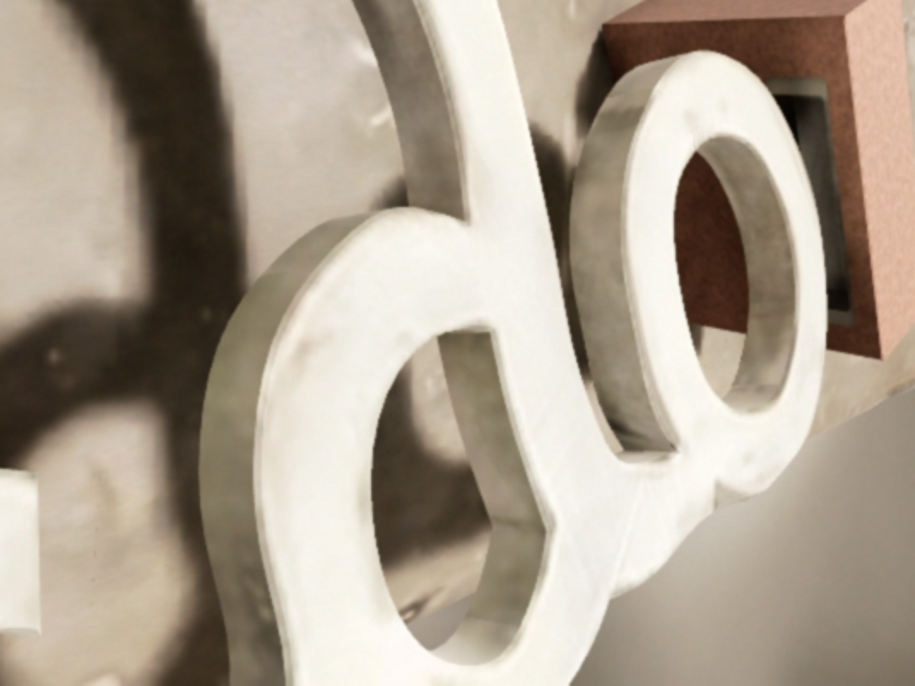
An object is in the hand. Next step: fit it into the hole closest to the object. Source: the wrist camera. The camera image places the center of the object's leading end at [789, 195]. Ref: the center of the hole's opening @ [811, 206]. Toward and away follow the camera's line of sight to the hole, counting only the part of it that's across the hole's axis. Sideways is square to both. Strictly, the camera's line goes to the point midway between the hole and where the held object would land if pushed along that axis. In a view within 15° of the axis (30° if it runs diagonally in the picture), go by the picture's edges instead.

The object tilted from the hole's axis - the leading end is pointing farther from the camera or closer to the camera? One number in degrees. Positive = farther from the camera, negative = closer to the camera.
9
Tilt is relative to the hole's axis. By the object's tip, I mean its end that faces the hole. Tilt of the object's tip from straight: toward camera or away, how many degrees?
Away, 9°
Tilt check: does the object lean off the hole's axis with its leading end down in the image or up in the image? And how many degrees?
0°
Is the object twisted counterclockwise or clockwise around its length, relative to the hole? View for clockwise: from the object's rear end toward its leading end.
Counterclockwise
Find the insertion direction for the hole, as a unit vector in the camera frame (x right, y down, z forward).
[0.63, -0.48, 0.61]
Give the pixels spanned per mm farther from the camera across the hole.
3.0
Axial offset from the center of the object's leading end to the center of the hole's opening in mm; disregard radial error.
6.5 mm
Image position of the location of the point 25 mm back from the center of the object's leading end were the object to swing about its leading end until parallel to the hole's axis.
[740, 239]
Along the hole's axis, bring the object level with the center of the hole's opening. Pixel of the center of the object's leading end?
[801, 185]
